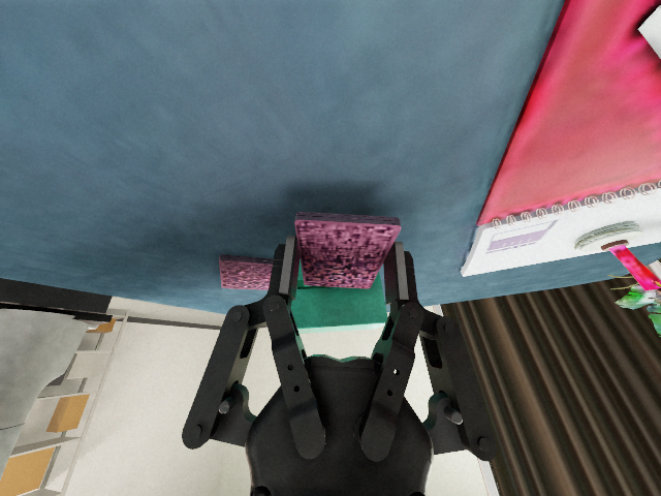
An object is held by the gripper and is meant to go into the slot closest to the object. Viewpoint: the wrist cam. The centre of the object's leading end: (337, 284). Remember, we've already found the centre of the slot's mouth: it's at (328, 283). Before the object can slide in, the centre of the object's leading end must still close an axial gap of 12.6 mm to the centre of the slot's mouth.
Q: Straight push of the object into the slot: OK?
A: No. Swing the object's back end 4 deg right and 4 deg toward the camera, pivoting on its leading end. Twist it 7 deg counterclockwise, as seen from its back end. Move the object 7.5 mm left and 2.8 mm away from the camera. Then push it straight in.
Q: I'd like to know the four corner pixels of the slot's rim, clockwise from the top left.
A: (296, 280), (359, 277), (361, 286), (296, 289)
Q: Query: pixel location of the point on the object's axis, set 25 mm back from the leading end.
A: (339, 271)
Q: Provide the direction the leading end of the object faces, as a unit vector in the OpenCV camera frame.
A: [-0.04, 0.55, 0.84]
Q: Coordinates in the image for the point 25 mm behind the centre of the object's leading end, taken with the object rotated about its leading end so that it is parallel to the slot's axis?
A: (340, 274)
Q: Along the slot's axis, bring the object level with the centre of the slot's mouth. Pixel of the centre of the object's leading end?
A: (335, 288)
